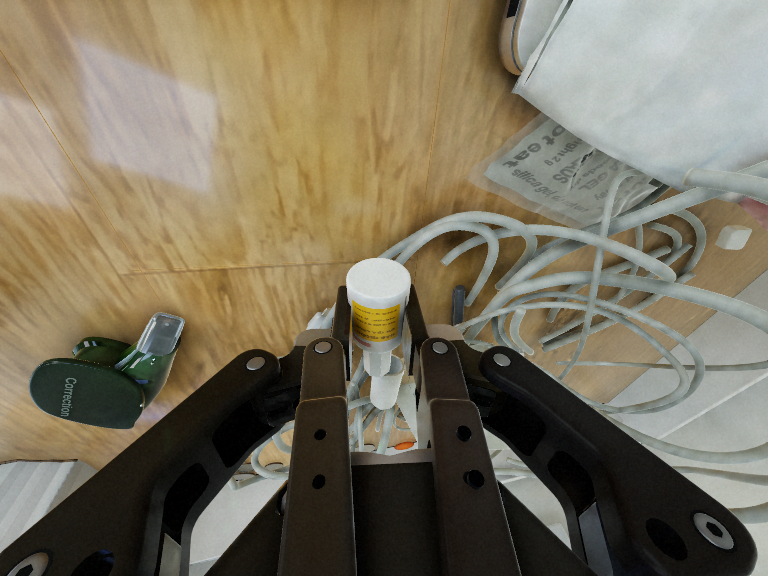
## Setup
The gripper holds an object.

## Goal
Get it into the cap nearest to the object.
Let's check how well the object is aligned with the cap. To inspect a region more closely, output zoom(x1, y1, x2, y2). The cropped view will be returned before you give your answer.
zoom(310, 280, 480, 450)
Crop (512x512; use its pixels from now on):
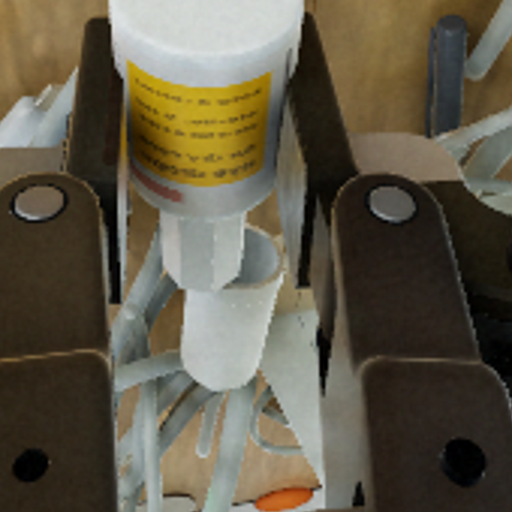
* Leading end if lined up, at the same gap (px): [242, 223]
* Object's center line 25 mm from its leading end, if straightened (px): [218, 145]
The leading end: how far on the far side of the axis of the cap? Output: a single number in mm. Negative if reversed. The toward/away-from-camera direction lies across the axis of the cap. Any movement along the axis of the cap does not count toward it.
-10.7
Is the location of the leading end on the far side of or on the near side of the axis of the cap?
Near side
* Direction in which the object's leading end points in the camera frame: [-0.02, 0.73, 0.68]
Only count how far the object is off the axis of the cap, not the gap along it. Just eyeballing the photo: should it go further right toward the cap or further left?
It should go further right.
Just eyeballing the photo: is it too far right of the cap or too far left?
It's too far left.
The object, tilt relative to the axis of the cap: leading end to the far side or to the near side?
Far side
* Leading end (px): [202, 256]
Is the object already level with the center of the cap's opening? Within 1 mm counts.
No
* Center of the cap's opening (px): [237, 253]
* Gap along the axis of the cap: 7.9 mm
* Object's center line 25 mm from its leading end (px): [204, 173]
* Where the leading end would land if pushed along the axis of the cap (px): [198, 287]
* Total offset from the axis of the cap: 12.5 mm
